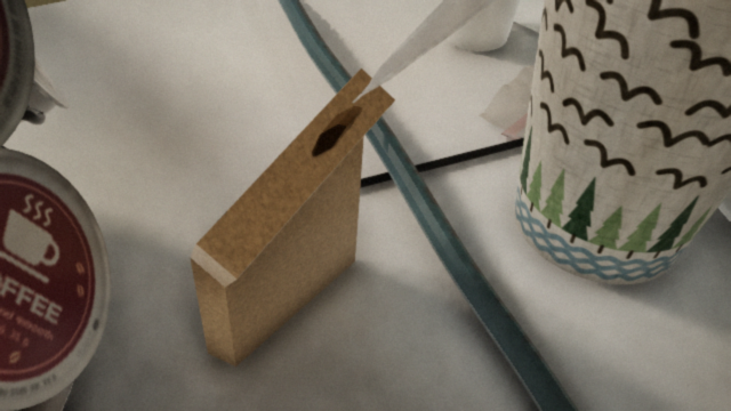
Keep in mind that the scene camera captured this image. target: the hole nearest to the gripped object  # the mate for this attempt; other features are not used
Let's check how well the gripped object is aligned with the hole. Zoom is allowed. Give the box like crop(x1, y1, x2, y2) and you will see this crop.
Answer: crop(240, 0, 510, 270)
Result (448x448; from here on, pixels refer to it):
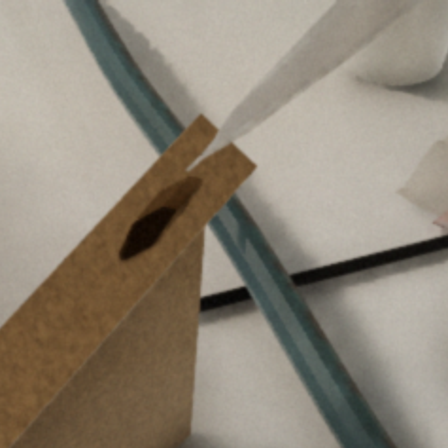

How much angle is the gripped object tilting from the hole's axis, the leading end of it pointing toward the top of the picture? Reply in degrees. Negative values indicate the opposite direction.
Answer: 3

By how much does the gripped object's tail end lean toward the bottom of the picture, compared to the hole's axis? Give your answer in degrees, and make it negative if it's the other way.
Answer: 3

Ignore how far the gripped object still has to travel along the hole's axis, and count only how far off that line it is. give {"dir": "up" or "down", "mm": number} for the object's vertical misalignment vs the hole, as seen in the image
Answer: {"dir": "up", "mm": 3}

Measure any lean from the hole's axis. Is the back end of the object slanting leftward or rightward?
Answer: It slants rightward.

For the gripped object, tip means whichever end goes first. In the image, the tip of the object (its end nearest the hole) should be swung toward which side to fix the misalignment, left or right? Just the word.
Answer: right

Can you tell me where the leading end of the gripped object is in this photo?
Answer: [227, 127]

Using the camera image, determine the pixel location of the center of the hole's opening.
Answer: [159, 215]

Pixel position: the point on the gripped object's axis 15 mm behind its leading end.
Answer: [280, 81]

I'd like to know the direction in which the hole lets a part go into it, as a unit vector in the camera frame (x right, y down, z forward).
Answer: [-0.31, 0.19, 0.93]

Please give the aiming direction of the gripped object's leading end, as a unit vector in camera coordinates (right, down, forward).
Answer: [-0.36, 0.14, 0.92]

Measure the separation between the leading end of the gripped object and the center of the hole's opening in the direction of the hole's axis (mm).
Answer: 25 mm

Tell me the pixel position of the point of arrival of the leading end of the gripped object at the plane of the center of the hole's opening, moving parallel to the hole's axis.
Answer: [170, 193]

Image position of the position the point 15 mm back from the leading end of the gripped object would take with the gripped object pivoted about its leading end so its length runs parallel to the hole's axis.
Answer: [273, 73]

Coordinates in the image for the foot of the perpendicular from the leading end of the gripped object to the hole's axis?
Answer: [214, 152]
